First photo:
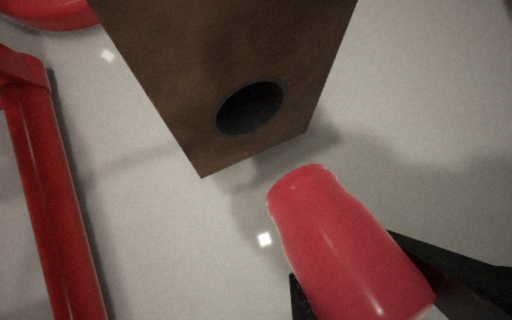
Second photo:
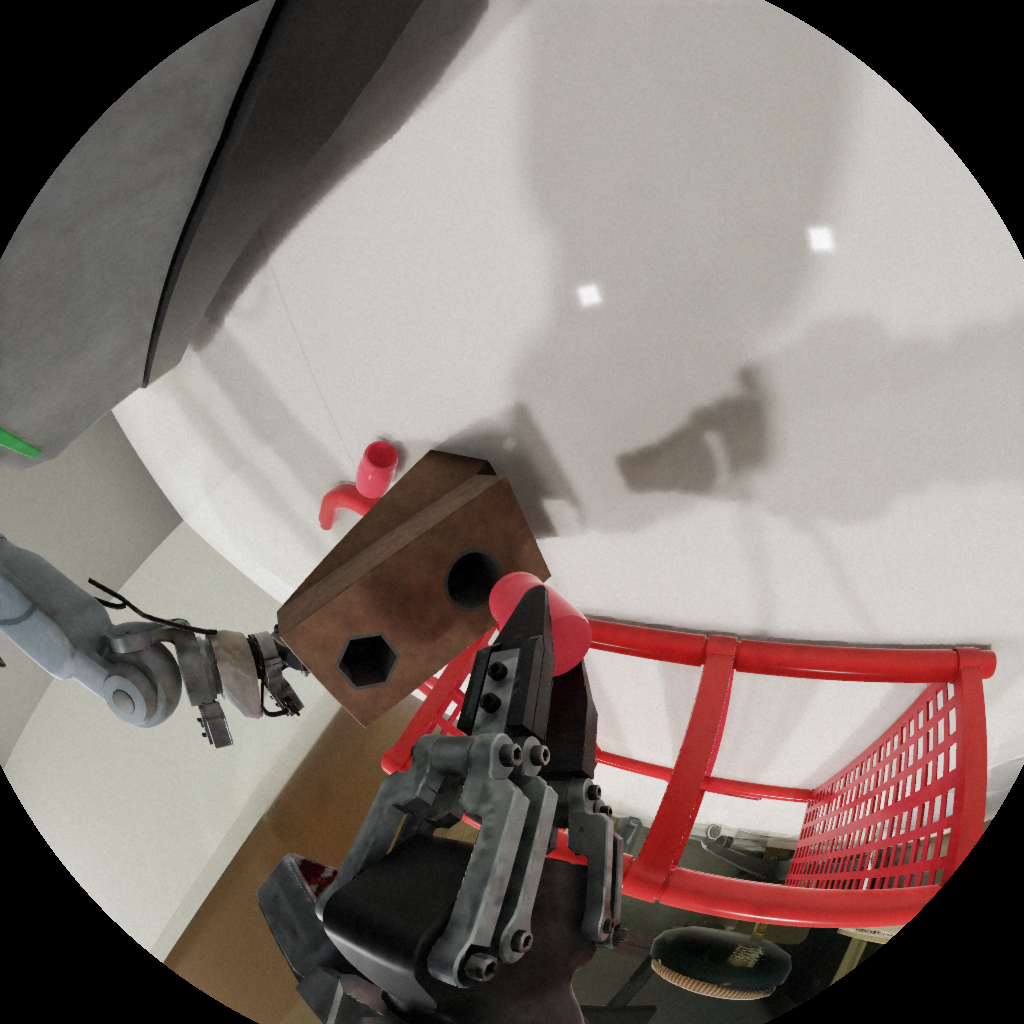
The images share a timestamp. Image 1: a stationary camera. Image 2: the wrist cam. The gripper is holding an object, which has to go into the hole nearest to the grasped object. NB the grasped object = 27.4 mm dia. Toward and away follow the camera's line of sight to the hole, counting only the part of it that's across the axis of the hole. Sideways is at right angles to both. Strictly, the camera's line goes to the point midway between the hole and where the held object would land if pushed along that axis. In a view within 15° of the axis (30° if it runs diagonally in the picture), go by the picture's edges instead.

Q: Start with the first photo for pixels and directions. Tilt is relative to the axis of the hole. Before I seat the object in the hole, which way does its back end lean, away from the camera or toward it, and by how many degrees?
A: Toward the camera, by 14 degrees.
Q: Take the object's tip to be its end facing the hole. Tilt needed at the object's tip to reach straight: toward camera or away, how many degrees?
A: Toward, 14°
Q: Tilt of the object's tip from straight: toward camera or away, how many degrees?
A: Away, 14°
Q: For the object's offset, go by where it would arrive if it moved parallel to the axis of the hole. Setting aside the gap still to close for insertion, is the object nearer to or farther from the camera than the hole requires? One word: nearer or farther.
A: farther
